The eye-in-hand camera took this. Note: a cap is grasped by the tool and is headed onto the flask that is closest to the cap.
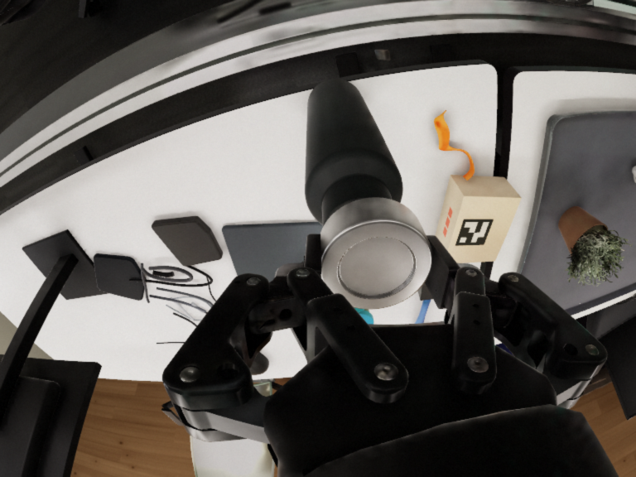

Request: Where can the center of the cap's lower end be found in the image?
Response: [371, 244]
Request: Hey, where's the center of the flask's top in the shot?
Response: [361, 230]
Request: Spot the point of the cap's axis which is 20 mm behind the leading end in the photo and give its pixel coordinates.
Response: [376, 267]
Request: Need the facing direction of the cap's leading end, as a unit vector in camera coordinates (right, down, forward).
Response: [0.00, -0.56, 0.83]
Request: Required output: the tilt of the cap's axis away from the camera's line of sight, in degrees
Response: 36.2 degrees
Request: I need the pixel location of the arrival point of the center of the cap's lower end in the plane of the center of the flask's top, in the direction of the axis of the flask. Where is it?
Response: [364, 213]
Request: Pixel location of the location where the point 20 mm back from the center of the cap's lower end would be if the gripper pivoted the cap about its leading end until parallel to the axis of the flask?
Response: [377, 271]
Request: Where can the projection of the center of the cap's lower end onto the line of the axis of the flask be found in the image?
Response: [367, 261]
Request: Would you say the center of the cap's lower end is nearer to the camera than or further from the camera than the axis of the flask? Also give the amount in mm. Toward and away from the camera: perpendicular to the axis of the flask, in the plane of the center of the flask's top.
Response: Nearer, 12.4 mm
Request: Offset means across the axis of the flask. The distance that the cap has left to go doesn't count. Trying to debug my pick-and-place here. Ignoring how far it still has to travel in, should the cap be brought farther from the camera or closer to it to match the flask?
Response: Farther
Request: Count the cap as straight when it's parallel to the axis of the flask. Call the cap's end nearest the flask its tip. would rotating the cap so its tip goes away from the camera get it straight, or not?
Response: no
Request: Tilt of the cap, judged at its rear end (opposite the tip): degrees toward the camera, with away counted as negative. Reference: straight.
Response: 6.8°
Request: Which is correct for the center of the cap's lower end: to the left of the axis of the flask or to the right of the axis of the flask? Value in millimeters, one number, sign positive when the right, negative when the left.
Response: +3.9
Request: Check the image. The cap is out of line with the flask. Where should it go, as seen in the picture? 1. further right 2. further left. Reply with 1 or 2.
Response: 2
